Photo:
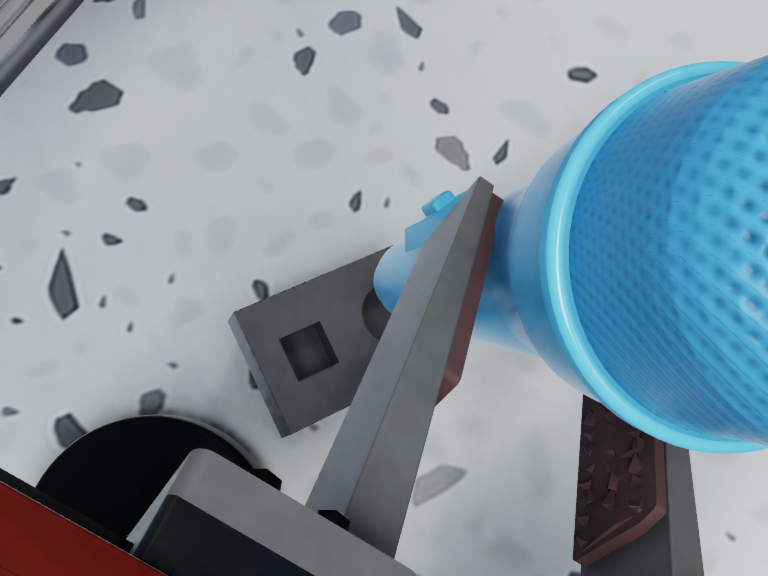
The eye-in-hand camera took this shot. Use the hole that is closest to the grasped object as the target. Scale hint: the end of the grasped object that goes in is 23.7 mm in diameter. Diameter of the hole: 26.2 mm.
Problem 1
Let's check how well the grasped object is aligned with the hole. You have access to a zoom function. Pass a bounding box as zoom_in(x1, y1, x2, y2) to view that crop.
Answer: zoom_in(320, 240, 480, 400)
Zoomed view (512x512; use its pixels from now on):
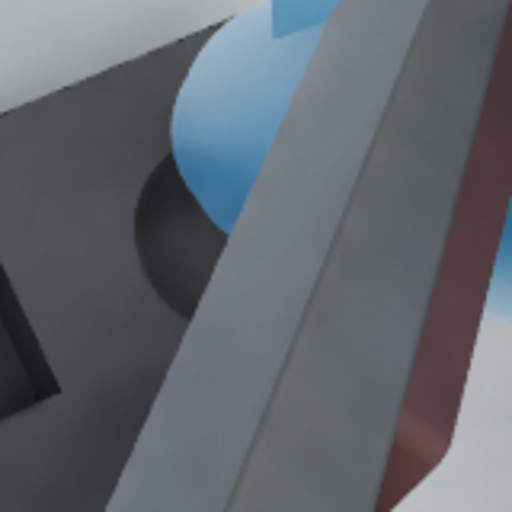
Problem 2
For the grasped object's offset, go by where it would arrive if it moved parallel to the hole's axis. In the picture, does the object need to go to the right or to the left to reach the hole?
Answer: It needs to go to the right.
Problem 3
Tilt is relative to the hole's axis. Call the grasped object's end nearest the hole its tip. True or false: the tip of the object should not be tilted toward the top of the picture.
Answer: True
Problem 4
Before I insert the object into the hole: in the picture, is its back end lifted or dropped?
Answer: Dropped
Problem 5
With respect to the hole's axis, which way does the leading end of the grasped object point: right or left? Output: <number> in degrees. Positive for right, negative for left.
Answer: 6.2
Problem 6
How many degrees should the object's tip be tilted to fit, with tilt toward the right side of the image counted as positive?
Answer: -6.2°
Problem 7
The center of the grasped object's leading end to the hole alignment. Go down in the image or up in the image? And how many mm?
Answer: Down, 3.1 mm
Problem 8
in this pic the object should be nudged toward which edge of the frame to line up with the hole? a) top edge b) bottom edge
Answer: b
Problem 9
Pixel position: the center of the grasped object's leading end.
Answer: (265,132)
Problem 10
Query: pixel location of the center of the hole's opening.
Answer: (230,233)
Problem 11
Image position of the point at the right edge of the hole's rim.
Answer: (325,240)
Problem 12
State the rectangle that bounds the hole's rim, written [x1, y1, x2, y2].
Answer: [134, 136, 325, 332]
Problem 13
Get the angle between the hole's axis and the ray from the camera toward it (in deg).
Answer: 21.9°
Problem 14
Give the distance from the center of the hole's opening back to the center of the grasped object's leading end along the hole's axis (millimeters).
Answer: 39.3 mm
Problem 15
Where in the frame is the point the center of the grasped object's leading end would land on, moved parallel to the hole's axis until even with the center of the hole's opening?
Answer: (167,206)
